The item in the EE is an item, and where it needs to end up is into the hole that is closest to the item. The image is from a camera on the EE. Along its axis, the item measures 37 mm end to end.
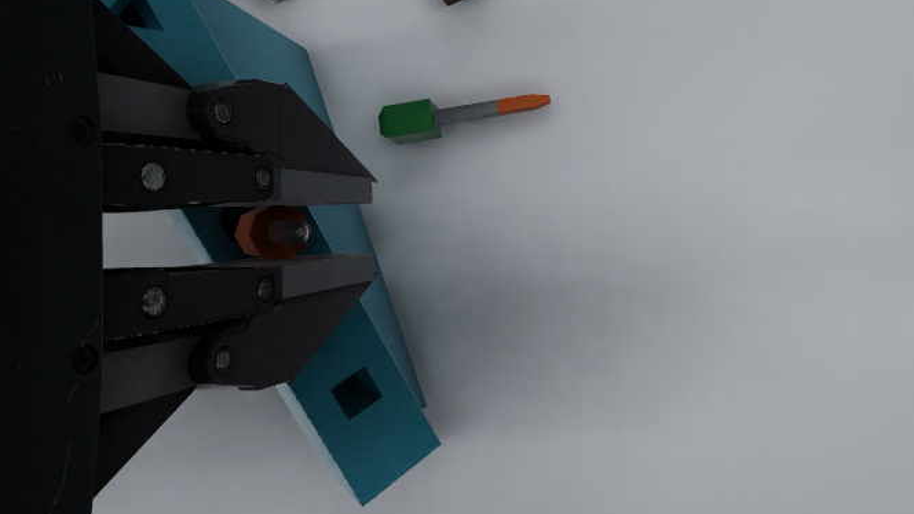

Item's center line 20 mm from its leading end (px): [282, 232]
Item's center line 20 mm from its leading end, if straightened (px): [282, 232]
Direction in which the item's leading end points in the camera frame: [-0.61, 0.05, 0.79]
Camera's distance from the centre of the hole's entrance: 18.6 cm

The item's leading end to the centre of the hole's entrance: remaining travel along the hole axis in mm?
Can't tell exactly from nearly end-on: probably 0 to 12 mm. A look from the side would settle it.
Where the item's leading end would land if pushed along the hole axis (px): [262, 232]
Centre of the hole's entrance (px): [253, 216]
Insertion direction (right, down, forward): [-0.60, 0.05, 0.80]

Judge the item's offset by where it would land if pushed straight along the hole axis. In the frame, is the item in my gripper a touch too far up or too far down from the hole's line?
down

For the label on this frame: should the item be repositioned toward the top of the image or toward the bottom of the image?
Top
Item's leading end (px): [263, 232]
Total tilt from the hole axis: 0°
